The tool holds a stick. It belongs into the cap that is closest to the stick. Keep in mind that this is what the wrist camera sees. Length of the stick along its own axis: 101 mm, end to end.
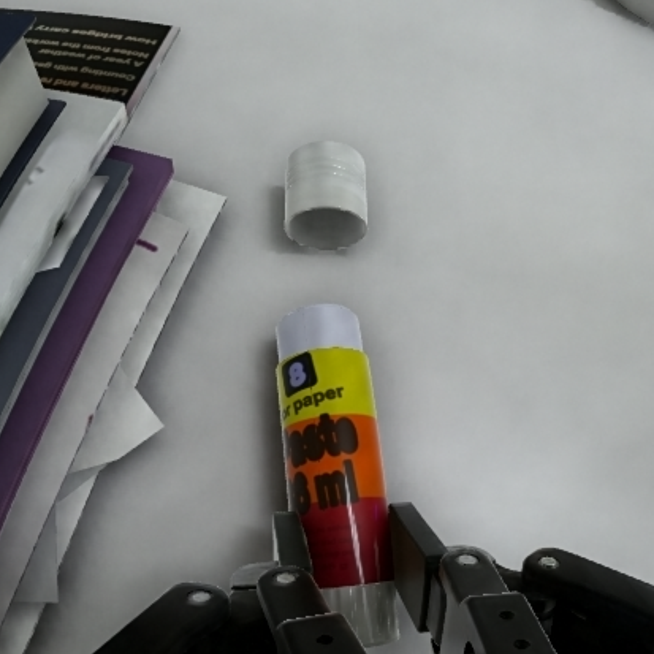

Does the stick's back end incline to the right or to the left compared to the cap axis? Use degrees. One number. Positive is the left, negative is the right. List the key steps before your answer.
Leading end at (316, 319)
50 mm back along its center line: (334, 471)
If it were straight, that would be at (311, 473)
The difference has a component of 23.4 px to the right
At about 3.33 px/mm, that's 23.4 / 3.33 = 7.0 mm
Its back end leans asin(7.0 / 50) = 8° that way, so its leading end points to the left
Answer: -8

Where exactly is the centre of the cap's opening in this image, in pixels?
(326, 229)

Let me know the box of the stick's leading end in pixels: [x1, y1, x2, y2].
[279, 302, 353, 334]

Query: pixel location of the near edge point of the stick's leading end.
(316, 302)

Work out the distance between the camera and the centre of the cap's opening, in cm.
20.7 cm

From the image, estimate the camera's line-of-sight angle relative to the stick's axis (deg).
65

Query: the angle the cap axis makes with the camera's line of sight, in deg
58

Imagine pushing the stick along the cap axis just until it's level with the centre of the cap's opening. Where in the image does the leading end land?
(317, 229)
